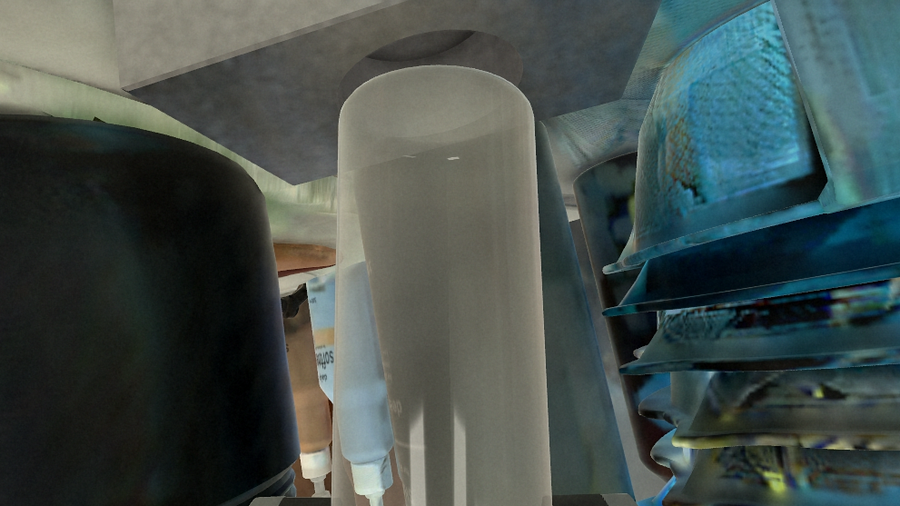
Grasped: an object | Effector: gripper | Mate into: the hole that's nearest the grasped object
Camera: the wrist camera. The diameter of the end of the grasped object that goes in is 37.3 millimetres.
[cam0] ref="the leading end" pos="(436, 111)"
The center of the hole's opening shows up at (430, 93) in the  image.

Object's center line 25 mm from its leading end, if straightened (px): (460, 233)
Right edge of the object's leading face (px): (527, 105)

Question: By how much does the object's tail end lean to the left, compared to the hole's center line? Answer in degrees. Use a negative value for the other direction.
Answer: 10

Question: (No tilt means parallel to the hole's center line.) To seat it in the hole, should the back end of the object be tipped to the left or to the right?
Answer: right
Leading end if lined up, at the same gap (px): (436, 124)
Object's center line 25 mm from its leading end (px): (438, 235)
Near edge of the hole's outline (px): (418, 33)

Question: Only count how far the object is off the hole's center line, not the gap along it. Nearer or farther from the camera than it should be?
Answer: nearer

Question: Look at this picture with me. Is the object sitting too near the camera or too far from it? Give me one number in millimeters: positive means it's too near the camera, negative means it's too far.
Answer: +5.8 mm
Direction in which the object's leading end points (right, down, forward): [-0.02, -0.99, 0.15]
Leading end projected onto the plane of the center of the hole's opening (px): (429, 78)
